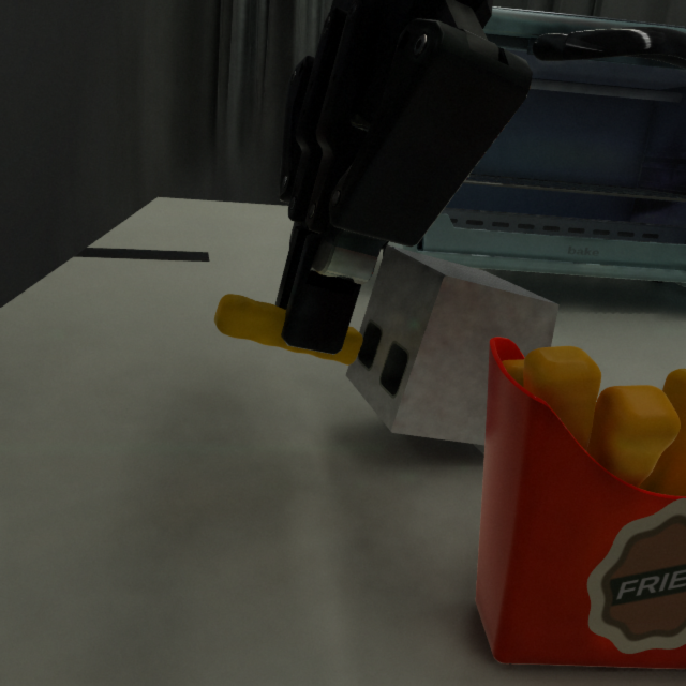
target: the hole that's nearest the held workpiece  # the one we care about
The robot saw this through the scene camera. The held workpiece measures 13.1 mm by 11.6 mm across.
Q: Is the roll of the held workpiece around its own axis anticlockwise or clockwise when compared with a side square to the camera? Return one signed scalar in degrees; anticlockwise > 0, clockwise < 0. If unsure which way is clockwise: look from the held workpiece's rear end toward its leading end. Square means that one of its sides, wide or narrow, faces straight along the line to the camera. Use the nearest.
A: -15
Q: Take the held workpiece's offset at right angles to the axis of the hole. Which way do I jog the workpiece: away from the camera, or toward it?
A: away
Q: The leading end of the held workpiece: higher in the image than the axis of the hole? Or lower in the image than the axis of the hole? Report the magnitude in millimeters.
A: Lower, 2 mm
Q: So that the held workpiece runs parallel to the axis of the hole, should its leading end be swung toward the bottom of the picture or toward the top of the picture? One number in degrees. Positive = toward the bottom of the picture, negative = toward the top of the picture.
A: -4
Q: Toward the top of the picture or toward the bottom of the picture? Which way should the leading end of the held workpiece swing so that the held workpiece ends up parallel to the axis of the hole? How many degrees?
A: Up, 4°
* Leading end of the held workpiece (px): [356, 347]
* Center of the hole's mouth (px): [369, 344]
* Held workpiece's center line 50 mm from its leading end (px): [225, 312]
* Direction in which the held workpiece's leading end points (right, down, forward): [0.88, 0.23, 0.41]
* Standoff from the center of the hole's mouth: 8 mm
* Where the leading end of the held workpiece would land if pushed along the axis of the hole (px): [376, 351]
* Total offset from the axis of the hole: 7 mm
